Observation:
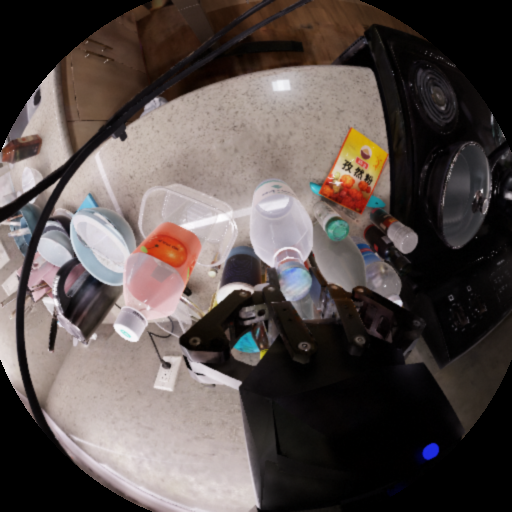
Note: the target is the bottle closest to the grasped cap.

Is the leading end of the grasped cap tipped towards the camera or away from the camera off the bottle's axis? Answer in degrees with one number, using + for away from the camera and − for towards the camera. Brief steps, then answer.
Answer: Leading end at x=291, y=278
10 mm back along its center line: x=293, y=282
If it were straight, that would be at x=292, y=285
The difference has a component of 2.1 px towards the camera
At about 0.86 px/mm, that's 2.1 / 0.86 = 2.4 mm
Its back end leans asin(2.4 / 10) = 14° that way, so its leading end points away from the camera
Final answer: 14
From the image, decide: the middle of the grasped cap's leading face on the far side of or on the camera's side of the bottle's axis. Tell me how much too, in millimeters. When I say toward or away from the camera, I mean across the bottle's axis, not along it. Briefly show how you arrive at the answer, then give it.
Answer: Leading end at x=291, y=278, bottle at x=289, y=269
Gap along the axis ≈ 6.0 mm
Pushed straight on, it lands at x=290, y=274
Its miss has a component of 5.0 px away from the camera
Scale that way ≈ 0.85 px/mm
Offset = 5.0 / 0.85 = 5.9 mm
Final answer: Far side, 5.9 mm
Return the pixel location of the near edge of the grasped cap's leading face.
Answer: x=287, y=261
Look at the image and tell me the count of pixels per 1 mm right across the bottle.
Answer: 1.1
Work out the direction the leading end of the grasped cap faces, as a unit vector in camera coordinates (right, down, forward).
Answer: [0.00, -0.30, 0.95]
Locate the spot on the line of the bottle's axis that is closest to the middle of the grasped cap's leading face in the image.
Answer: x=290, y=273
